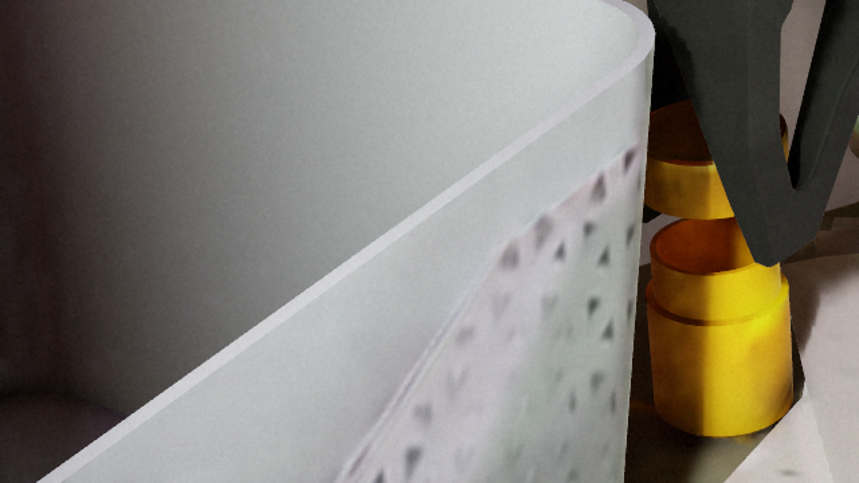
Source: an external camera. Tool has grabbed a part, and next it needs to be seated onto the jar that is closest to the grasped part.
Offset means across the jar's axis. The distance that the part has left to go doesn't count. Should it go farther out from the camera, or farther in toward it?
Farther out from the camera, 3.7 mm.
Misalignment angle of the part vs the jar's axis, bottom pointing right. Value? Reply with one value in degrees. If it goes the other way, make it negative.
1
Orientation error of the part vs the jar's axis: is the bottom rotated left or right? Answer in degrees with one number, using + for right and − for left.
1
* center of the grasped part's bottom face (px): (712, 182)
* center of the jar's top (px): (713, 243)
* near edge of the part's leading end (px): (715, 219)
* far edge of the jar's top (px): (711, 212)
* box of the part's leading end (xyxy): [636, 146, 789, 219]
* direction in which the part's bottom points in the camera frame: [0.13, 0.87, 0.48]
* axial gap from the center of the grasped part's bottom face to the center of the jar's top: 15.2 mm
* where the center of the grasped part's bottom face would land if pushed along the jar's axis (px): (717, 252)
